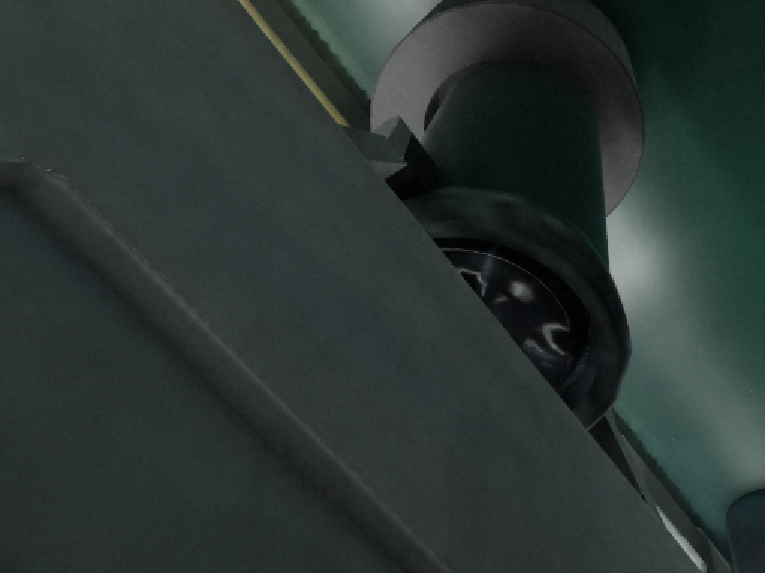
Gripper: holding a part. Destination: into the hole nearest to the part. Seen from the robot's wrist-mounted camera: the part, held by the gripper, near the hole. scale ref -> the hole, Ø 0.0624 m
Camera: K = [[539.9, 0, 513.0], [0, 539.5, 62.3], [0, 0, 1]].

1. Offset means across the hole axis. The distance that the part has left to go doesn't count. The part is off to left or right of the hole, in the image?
Right
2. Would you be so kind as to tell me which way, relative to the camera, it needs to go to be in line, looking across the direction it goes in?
Away from the camera
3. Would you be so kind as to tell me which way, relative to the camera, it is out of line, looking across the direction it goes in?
Toward the camera
